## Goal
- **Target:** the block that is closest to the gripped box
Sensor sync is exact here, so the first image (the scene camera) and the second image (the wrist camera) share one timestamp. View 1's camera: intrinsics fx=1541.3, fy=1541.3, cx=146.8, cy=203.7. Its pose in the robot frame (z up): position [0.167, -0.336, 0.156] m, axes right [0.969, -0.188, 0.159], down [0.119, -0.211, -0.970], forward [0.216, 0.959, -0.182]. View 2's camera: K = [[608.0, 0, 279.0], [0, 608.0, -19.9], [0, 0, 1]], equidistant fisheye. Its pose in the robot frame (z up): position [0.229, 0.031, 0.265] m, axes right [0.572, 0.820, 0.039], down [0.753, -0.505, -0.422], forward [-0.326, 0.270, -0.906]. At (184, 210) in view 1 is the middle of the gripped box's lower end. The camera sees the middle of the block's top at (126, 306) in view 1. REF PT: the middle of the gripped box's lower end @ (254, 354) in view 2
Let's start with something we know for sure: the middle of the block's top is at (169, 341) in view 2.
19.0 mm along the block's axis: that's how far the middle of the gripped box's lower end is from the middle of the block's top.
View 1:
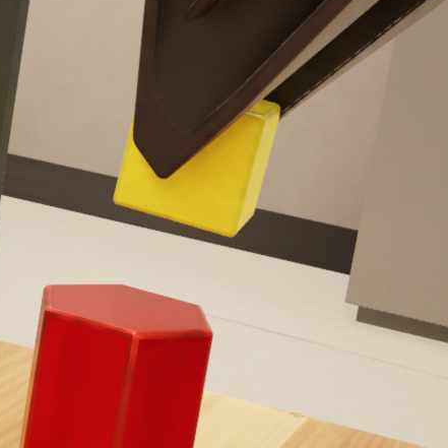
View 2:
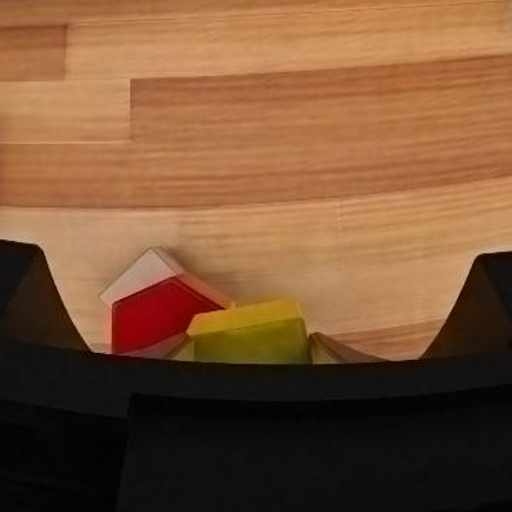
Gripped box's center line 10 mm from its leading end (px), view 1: (194, 170)
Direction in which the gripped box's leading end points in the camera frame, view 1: [-0.24, 0.95, 0.21]
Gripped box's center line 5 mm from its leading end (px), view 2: (254, 359)
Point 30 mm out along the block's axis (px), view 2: (153, 358)
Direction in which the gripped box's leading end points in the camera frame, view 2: [-0.04, 0.34, 0.94]
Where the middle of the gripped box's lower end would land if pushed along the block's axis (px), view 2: (254, 344)
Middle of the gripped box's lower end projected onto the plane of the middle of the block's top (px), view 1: (171, 287)

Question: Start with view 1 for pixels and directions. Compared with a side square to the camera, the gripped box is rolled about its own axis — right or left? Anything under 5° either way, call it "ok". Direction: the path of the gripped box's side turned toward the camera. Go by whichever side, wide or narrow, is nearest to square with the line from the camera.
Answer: Left

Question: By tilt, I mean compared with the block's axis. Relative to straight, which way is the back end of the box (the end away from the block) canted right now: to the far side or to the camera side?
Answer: Camera side

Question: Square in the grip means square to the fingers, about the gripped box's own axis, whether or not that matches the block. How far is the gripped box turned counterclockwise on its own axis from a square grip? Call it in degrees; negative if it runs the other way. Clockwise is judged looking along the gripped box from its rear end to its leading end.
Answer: 12

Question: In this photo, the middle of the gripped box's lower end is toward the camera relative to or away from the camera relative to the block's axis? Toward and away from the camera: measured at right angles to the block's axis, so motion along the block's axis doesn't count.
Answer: Away

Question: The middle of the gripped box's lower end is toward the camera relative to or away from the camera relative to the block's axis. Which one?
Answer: Away

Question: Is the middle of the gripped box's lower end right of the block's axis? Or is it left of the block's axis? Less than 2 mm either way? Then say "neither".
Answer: Right

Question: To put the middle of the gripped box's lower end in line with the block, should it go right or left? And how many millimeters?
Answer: Left, 9 mm

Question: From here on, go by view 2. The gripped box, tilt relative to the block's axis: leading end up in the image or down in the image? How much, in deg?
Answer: Up, 5°
